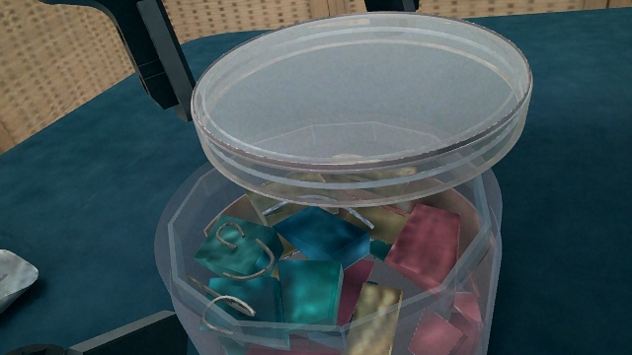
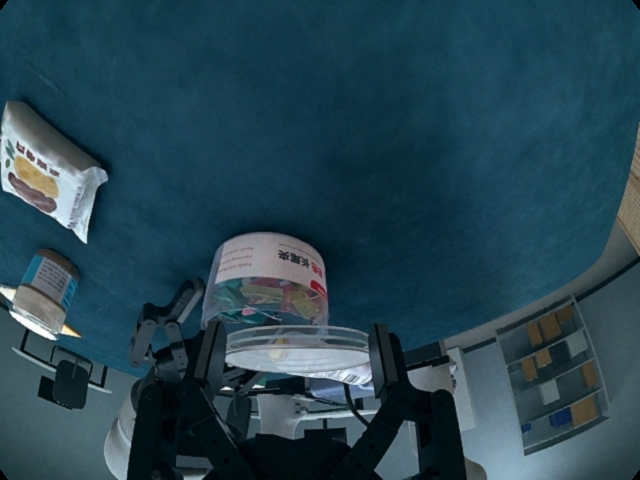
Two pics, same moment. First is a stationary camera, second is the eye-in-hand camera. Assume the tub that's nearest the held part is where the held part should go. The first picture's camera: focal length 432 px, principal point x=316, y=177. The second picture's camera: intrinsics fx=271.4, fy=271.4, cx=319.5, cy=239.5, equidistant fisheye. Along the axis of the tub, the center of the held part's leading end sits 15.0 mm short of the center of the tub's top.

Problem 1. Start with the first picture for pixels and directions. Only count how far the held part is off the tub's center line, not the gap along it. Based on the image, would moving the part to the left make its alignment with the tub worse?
No
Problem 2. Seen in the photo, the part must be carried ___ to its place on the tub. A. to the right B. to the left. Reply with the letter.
B
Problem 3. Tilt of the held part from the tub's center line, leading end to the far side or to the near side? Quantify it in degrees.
Far side, 4°
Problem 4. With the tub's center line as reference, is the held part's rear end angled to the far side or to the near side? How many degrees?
Near side, 4°
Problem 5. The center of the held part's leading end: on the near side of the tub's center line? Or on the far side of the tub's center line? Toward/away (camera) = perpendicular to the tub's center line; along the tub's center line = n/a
Far side
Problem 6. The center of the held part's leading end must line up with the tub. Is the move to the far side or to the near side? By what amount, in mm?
Near side, 26.7 mm
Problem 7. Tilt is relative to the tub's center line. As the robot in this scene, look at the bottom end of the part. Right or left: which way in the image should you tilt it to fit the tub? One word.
right
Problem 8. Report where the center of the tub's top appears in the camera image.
x=321, y=196
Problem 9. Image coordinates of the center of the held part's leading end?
x=355, y=102
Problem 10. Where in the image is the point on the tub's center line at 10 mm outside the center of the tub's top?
x=316, y=168
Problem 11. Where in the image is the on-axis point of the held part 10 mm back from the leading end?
x=353, y=74
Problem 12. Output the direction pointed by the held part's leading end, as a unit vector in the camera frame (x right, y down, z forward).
[0.12, 0.78, 0.62]
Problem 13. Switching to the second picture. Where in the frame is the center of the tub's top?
x=264, y=333
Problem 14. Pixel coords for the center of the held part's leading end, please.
x=298, y=346
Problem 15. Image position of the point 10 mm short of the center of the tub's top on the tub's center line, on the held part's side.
x=263, y=346
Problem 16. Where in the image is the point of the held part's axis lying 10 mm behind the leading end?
x=298, y=360
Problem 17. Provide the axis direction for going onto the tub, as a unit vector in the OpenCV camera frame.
[-0.04, -0.76, 0.64]
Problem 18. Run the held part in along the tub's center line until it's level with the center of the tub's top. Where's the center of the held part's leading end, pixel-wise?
x=297, y=326
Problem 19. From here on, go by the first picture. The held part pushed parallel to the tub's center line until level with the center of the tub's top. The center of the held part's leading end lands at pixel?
x=360, y=143
